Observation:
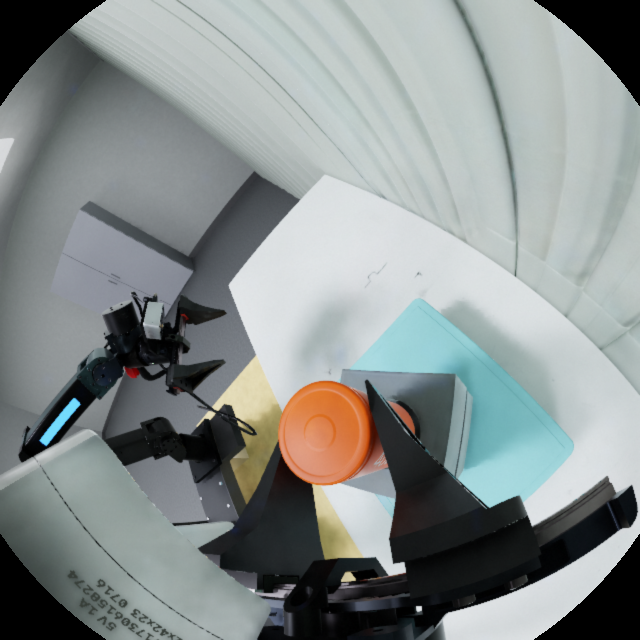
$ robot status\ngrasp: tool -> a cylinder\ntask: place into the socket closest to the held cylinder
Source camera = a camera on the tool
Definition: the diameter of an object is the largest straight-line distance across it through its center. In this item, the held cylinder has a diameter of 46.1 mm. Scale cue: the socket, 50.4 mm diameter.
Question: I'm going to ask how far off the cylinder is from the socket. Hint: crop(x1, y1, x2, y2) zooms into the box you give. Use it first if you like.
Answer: crop(250, 340, 460, 550)
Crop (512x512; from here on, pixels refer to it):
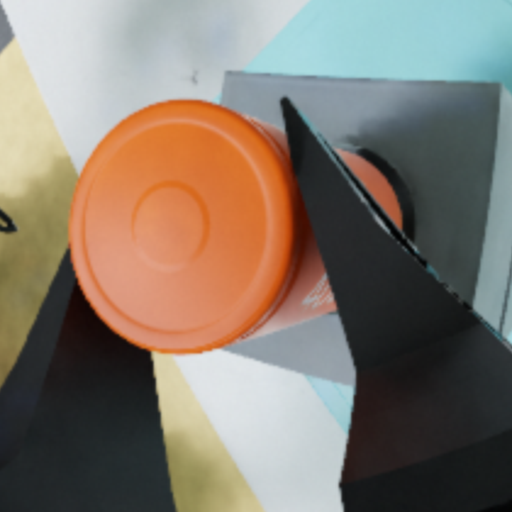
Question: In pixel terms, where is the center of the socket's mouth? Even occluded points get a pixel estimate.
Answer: (329, 229)
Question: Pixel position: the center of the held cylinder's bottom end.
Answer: (321, 229)
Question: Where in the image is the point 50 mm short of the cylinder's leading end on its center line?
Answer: (244, 229)
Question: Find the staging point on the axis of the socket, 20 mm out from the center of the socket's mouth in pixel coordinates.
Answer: (301, 231)
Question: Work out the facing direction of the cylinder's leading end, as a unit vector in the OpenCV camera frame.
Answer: [0.53, 0.38, 0.76]
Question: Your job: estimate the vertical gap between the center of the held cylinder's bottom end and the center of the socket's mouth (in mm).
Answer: 6 mm
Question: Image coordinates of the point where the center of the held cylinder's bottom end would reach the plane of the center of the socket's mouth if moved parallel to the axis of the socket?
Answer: (330, 229)
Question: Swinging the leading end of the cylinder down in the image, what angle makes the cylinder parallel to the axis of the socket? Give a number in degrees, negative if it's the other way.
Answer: -1
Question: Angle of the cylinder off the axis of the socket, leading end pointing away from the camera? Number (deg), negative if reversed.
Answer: 4
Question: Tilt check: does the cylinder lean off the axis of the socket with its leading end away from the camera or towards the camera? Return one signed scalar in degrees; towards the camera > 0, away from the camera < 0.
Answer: -4
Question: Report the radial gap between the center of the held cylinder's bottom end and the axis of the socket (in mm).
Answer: 0 mm
